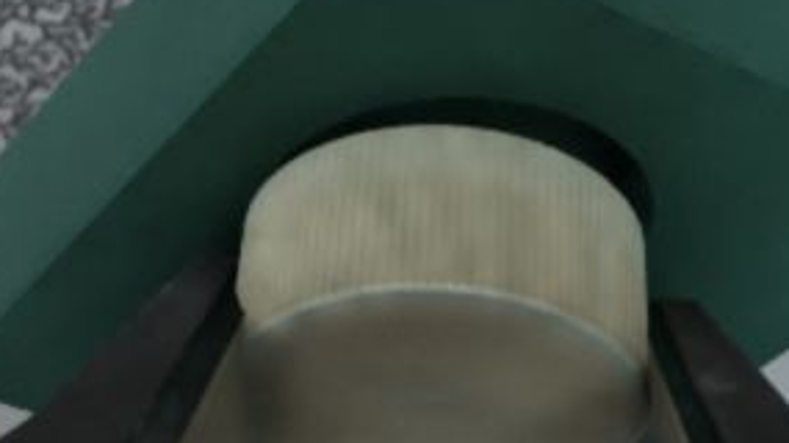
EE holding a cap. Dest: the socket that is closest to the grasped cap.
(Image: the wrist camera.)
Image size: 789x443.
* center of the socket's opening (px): [455, 221]
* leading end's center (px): [443, 247]
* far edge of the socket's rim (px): [458, 328]
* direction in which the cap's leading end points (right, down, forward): [0.05, -0.65, 0.76]
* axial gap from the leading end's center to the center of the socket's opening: 4 mm
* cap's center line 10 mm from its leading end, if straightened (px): [446, 367]
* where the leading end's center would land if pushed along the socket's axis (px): [442, 207]
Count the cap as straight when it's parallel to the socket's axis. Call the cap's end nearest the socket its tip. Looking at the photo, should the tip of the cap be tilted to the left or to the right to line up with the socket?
To the left.
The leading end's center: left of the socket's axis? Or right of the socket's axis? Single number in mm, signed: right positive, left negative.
-1
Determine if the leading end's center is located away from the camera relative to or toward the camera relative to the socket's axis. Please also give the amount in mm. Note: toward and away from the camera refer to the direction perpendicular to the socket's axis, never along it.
toward, 2 mm
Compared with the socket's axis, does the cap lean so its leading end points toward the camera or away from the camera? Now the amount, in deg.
away, 0.7°
